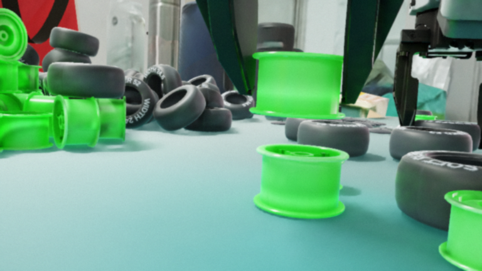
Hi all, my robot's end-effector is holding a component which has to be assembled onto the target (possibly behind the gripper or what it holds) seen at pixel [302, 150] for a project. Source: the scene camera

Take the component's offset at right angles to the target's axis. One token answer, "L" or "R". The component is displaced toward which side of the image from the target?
L
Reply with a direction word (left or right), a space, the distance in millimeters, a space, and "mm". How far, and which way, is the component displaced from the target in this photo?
left 2.9 mm
